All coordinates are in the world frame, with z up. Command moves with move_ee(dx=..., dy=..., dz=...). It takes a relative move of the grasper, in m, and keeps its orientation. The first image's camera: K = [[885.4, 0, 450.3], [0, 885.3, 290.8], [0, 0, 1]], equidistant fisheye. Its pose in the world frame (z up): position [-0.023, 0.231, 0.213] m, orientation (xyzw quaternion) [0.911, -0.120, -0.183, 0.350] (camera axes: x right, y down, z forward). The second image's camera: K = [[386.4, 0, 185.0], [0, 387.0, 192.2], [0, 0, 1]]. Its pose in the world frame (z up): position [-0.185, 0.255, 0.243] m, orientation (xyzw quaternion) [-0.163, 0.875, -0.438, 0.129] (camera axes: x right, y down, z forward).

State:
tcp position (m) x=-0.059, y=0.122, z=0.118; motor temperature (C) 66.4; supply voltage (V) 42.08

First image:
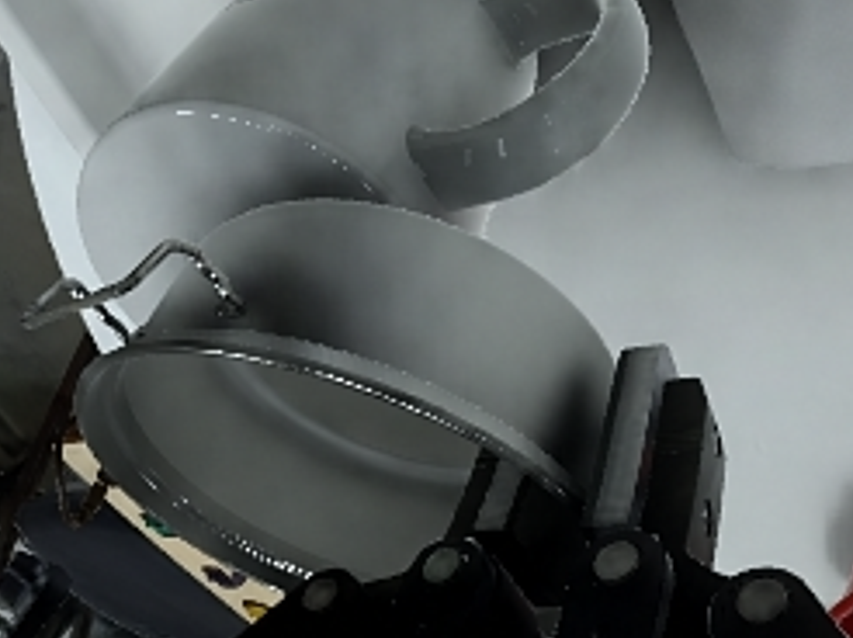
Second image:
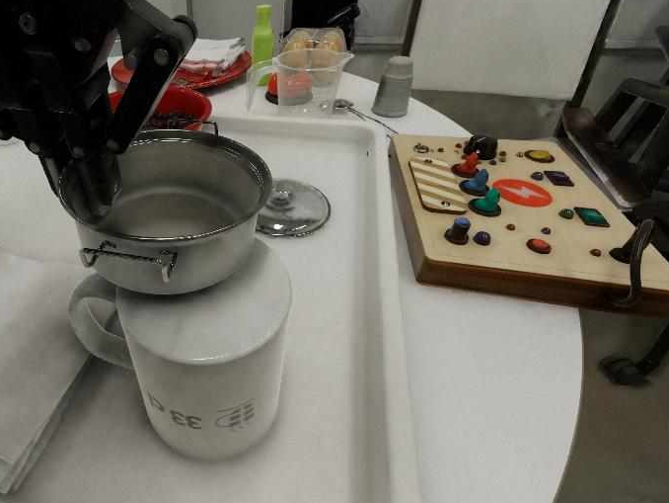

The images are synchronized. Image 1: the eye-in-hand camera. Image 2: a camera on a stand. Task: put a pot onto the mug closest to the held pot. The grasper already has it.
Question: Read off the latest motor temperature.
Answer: 66.4 C
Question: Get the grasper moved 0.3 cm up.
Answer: move_ee(dx=0.000, dy=0.000, dz=0.003)
